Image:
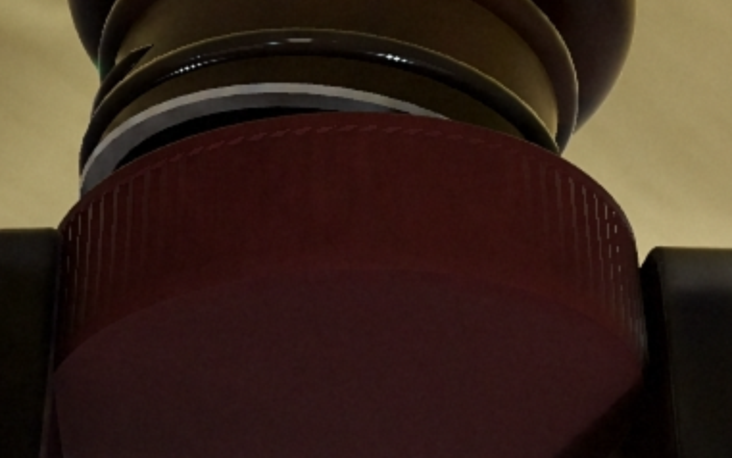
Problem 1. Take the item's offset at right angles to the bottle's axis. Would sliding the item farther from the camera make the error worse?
No

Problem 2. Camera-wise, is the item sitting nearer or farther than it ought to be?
nearer

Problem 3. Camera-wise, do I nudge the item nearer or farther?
farther

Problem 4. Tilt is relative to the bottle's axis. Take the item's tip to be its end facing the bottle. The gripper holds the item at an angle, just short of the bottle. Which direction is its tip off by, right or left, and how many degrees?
Left, 7 degrees

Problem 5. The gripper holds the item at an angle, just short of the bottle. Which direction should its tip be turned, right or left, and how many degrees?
Right, 7 degrees

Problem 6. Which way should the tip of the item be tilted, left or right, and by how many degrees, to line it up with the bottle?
Right, 7 degrees

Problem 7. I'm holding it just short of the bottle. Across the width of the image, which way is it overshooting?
To the right.
